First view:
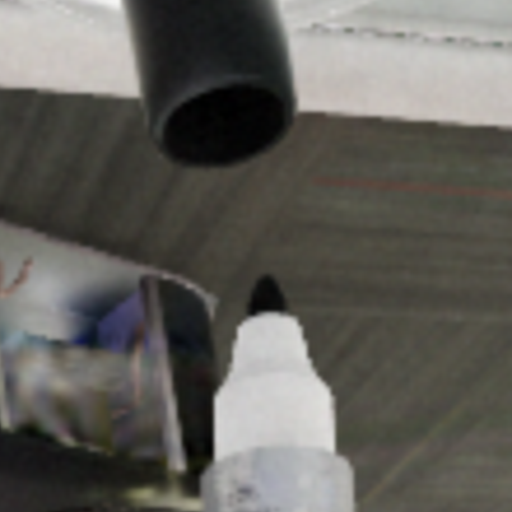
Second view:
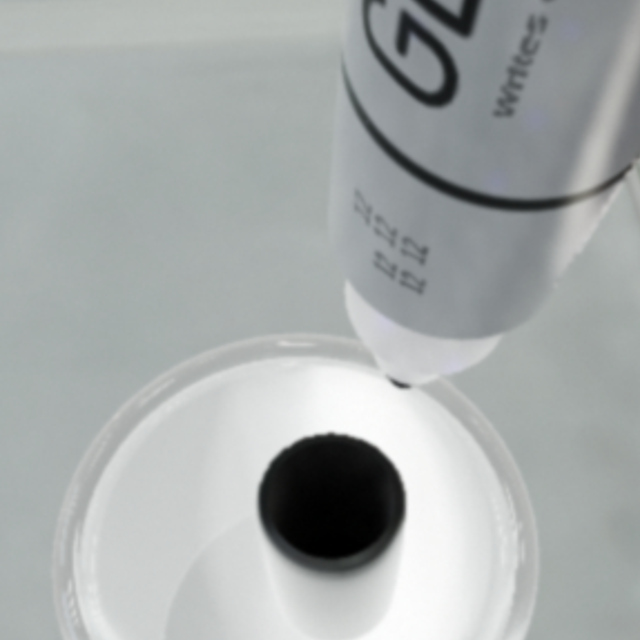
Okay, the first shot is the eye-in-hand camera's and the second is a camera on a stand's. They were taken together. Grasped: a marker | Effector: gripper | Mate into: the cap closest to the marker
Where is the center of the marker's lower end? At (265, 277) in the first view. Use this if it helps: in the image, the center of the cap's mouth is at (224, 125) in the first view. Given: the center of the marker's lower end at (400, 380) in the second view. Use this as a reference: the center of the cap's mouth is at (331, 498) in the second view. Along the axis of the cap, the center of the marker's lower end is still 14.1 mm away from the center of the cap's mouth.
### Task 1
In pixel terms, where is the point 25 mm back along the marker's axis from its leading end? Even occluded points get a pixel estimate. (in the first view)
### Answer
(276, 484)
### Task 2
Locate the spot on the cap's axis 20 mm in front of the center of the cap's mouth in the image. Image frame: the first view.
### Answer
(253, 283)
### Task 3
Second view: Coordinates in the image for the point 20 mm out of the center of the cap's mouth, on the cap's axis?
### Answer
(328, 413)
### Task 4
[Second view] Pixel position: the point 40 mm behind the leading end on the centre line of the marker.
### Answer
(520, 17)
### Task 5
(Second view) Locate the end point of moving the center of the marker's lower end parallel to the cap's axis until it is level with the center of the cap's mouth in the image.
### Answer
(392, 443)
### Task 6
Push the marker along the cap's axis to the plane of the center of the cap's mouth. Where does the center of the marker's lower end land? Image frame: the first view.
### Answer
(245, 170)
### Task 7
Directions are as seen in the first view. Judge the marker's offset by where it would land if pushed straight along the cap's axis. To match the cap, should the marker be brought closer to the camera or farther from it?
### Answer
Closer
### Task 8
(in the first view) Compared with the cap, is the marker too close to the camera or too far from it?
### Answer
Too far
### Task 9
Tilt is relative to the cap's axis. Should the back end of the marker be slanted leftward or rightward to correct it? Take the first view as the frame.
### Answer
It should be slanted rightward.
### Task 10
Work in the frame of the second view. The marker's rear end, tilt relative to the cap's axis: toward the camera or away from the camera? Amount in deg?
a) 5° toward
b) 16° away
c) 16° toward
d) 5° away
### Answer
a
